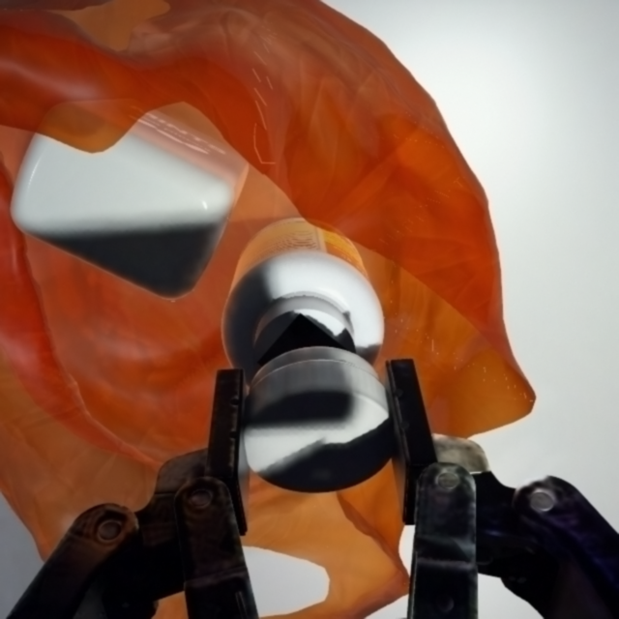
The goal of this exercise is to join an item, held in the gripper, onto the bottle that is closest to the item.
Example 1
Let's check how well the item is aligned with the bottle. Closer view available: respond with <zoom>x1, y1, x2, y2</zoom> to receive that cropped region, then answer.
<zoom>170, 270, 410, 510</zoom>
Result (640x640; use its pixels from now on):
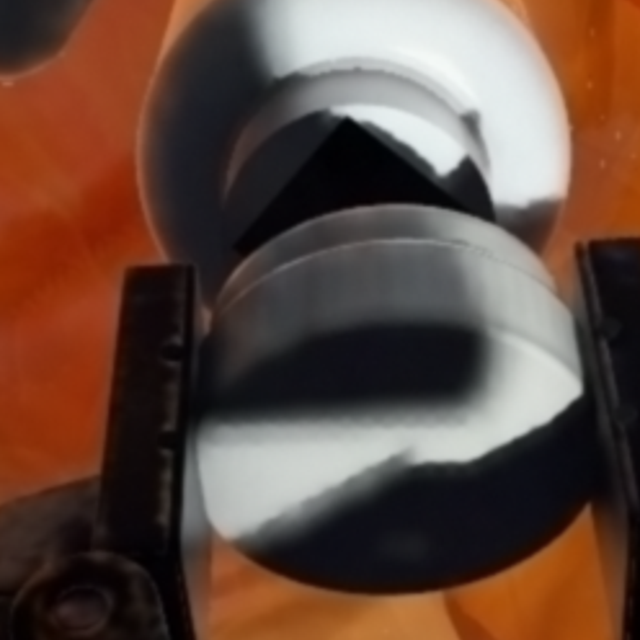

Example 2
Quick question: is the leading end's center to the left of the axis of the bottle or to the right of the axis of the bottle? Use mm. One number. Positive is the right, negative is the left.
2

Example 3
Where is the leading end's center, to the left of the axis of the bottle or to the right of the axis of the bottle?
Right

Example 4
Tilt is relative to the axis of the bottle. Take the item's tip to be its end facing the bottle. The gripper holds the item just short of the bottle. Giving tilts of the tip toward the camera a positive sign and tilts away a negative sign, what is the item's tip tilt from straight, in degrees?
+21°

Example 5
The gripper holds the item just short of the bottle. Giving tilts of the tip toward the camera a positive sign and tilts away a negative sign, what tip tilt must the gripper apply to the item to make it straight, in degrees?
-21°
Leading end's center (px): (388, 339)
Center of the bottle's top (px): (358, 236)
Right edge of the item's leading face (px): (567, 326)
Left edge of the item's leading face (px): (209, 352)
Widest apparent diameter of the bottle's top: 277 px
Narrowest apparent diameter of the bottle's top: 258 px
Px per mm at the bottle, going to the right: 8.7
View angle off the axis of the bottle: 22°
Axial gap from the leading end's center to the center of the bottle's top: 28 mm
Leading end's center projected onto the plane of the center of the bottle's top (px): (379, 236)
